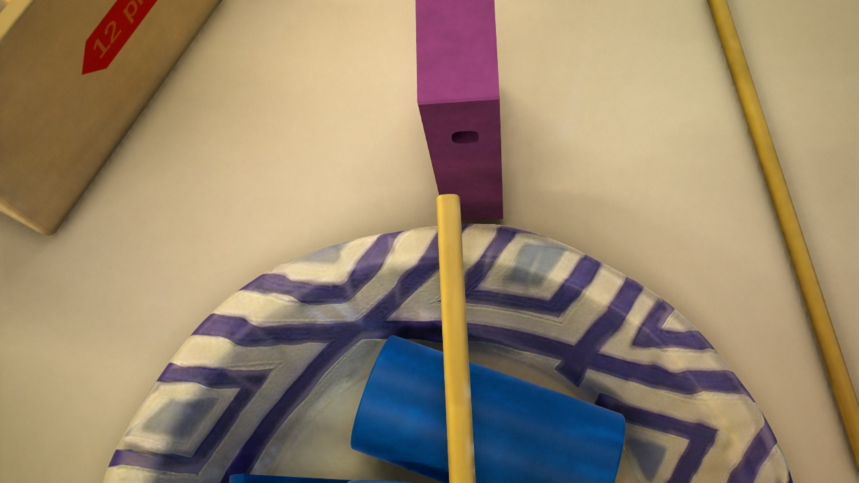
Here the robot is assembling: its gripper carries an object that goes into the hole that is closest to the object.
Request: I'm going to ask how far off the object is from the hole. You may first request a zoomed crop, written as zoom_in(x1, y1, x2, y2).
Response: zoom_in(310, 60, 570, 320)
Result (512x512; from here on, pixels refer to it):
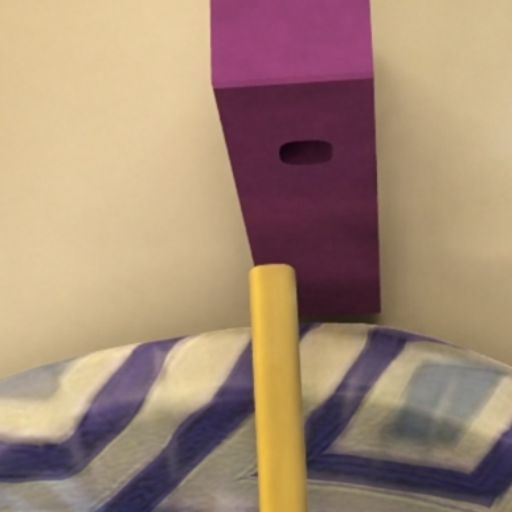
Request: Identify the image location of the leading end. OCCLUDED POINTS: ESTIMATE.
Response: (272, 272)
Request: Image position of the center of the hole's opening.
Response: (306, 152)
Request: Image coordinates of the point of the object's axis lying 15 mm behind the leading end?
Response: (278, 402)
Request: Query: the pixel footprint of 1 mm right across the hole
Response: 8.8
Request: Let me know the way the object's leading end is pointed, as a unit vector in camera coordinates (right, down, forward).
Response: [-0.04, -0.94, 0.33]
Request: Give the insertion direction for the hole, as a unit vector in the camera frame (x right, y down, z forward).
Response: [-0.02, -0.95, 0.32]
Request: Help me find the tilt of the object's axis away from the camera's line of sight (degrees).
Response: 67.8 degrees
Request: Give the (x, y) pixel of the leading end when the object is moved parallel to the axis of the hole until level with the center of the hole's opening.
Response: (268, 144)
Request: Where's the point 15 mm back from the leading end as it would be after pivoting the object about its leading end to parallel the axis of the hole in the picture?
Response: (275, 402)
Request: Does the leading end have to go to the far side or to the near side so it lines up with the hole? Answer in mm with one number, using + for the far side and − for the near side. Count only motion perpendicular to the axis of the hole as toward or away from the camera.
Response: 2.4
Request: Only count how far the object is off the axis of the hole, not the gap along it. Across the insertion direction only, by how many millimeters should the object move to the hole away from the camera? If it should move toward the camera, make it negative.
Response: +2.4 mm
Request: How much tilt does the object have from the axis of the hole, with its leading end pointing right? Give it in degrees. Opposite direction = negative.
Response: -1.1
